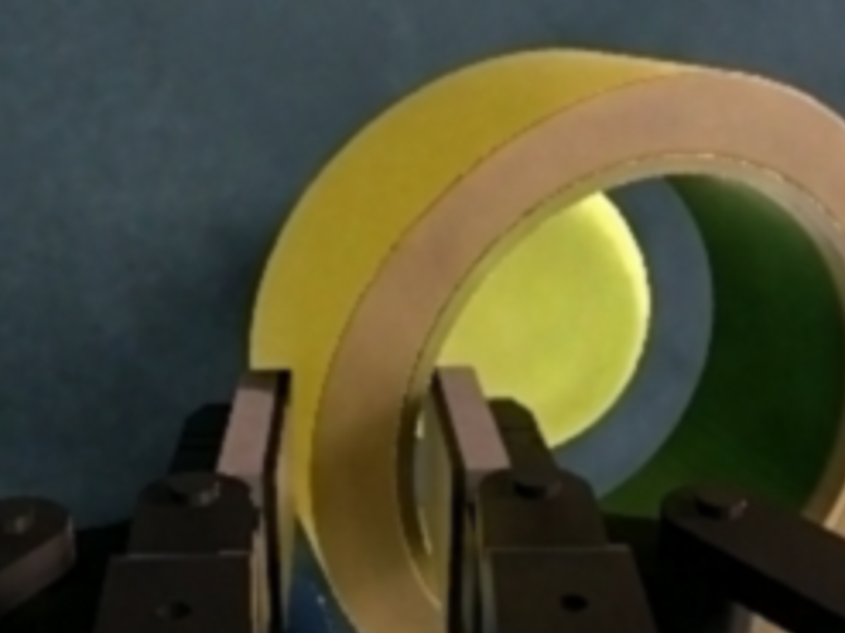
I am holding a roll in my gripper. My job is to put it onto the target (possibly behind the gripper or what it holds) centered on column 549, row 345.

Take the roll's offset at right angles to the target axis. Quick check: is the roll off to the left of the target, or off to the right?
It's off to the left.
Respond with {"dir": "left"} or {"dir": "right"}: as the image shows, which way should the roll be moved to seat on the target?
{"dir": "right"}
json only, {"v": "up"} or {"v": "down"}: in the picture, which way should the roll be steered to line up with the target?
{"v": "down"}
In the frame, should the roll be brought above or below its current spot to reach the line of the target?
Below
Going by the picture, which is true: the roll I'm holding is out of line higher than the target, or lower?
higher
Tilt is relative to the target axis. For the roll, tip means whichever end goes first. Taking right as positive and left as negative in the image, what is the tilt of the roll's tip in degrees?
-3°
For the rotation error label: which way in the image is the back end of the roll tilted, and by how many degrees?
Right, 3°
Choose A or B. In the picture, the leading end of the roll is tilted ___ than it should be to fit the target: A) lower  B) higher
B
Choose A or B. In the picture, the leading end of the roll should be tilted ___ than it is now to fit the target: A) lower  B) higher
A
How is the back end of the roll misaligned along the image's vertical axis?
Tilted down
